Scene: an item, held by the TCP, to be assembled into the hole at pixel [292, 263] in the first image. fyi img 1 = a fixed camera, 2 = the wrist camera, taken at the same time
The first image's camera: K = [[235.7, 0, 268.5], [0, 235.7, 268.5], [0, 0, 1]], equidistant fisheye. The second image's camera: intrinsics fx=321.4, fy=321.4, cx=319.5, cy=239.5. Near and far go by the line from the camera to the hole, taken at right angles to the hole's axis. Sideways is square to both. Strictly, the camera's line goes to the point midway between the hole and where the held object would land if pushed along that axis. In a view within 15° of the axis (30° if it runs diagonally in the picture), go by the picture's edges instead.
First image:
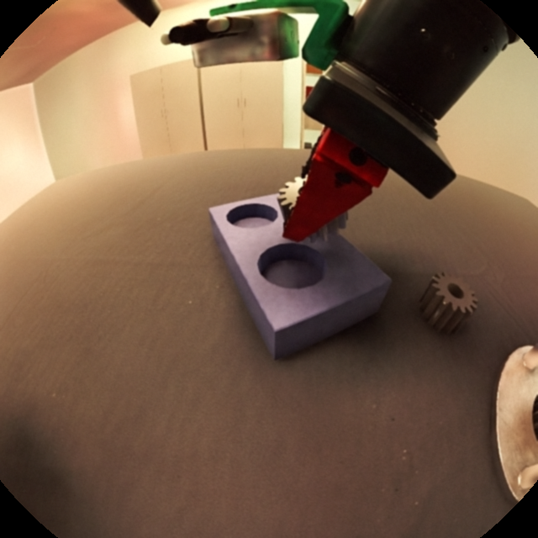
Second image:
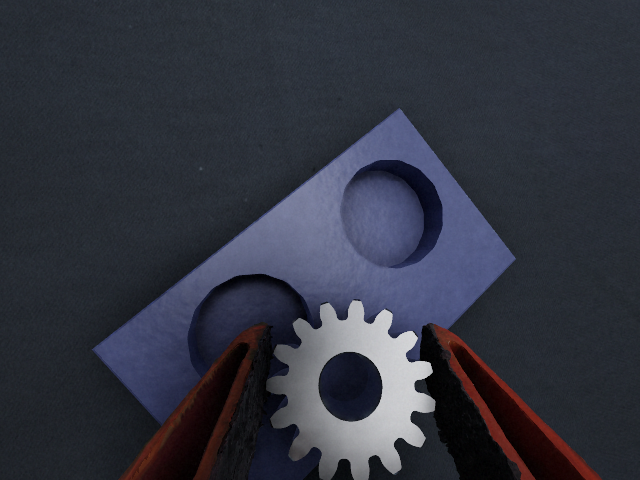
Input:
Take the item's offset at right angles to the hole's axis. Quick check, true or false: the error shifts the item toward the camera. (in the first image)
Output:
False
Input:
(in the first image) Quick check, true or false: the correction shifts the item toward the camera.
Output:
True
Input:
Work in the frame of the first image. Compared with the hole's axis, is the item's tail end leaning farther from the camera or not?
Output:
No
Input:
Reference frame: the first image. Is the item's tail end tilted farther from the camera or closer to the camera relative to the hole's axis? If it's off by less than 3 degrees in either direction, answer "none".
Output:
Closer
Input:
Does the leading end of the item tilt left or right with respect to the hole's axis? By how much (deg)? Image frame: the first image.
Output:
Right, 14 degrees
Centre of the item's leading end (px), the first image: (316, 221)
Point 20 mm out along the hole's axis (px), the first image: (294, 236)
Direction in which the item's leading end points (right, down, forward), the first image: [0.28, 0.62, 0.73]
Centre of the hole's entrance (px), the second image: (253, 336)
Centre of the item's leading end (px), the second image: (344, 375)
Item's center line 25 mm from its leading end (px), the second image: (350, 385)
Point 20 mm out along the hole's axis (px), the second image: (253, 350)
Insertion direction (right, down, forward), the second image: [-0.20, 0.08, 0.98]
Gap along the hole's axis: 16 mm
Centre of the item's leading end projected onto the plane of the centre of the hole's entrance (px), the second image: (332, 360)
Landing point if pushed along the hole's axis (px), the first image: (314, 240)
